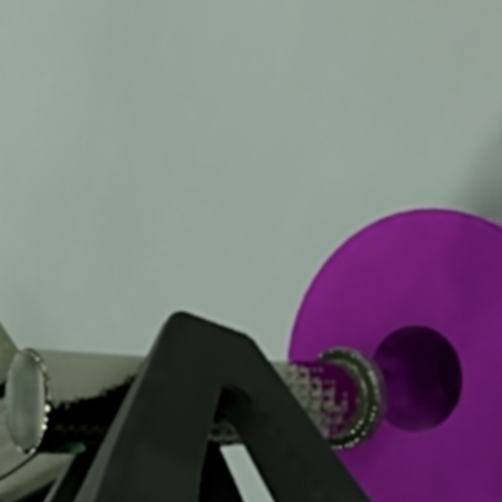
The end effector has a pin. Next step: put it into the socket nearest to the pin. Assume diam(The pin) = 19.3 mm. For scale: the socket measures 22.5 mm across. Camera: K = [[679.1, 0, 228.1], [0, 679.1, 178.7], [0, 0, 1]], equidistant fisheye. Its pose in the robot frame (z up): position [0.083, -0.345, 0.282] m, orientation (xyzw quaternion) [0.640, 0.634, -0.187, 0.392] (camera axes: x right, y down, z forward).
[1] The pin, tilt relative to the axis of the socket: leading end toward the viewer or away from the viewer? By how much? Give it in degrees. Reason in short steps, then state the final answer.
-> If it were straight, the pin would be seen about 36° from end-on
It's seen about 40° from end-on
Its back end leans 40 - 36 = 4° away from the viewer, so its leading end points toward the viewer
=> Toward, 4°
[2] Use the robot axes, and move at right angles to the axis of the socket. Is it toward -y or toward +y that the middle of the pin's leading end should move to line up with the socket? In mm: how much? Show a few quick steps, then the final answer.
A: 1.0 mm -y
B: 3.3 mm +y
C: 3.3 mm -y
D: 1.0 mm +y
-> Move toward the bottom of the picture ≈ -2.1 mm, along [0.83, 0.40, 0.39]
Move away from the viewer ≈ -4.5 mm, along [0.36, -0.92, 0.17]
y: -2.1 × 0.4 + -4.5 × -0.92 = 3.3 mm
=> B
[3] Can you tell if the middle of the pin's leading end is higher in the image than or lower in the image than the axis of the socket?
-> Lower
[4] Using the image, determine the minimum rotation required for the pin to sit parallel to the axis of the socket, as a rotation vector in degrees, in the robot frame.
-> [-4, 1, -2]
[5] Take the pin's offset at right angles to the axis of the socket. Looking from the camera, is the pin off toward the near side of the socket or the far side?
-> Far side
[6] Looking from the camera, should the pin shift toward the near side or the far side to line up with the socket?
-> Near side
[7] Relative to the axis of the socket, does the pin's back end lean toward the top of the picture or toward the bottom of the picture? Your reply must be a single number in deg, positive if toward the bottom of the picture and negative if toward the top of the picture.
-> -3
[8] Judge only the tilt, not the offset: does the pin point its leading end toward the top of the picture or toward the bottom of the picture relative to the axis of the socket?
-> Down
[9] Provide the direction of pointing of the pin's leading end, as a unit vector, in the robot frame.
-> [0.44, 0.07, -0.89]
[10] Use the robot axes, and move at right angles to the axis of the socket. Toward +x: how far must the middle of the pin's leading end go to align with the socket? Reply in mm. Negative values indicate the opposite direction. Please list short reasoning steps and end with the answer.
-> Move toward the bottom of the picture ≈ -2.1 mm, along [0.83, 0.40, 0.39]
Move away from the viewer ≈ -4.5 mm, along [0.36, -0.92, 0.17]
x: -2.1 × 0.83 + -4.5 × 0.36 = -3.4 mm
=> -3.4
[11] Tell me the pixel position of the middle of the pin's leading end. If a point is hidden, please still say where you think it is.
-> [347, 398]
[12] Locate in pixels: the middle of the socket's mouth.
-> [413, 378]
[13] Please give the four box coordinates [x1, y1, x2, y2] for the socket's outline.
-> [369, 325, 462, 432]
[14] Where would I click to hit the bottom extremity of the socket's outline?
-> [419, 432]
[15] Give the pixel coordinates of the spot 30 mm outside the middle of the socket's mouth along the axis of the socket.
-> [324, 389]
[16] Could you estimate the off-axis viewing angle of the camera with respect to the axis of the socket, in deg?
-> 31°
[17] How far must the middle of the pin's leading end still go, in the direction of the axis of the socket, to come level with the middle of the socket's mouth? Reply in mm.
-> 17.6 mm
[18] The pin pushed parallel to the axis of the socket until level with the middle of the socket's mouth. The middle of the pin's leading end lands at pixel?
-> [396, 391]
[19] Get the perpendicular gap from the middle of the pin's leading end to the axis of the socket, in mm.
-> 4.9 mm
